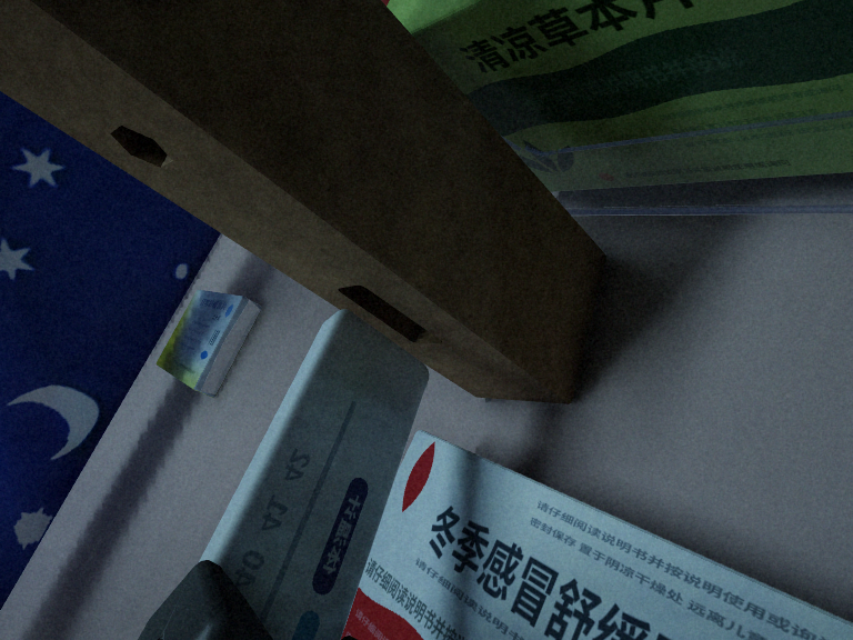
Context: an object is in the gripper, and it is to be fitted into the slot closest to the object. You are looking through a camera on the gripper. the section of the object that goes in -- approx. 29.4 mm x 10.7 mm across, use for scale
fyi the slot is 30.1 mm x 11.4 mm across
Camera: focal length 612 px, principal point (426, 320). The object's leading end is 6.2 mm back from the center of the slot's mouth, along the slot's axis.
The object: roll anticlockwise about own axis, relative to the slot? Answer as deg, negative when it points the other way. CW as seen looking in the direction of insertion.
12
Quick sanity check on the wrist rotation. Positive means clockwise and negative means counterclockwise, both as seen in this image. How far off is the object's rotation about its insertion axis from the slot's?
-12°
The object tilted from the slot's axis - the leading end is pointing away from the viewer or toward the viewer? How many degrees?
18 deg away
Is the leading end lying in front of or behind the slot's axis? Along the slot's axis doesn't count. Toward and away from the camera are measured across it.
Behind
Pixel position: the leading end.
(380, 343)
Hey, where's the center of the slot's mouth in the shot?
(390, 316)
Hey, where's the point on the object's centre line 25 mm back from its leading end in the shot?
(344, 428)
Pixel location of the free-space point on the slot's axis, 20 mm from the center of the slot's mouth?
(362, 391)
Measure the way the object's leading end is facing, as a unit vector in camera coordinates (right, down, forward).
[0.27, -0.73, 0.62]
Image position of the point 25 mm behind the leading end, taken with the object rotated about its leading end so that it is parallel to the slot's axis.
(344, 439)
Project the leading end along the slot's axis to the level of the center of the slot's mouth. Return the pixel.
(388, 320)
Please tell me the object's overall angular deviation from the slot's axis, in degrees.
18
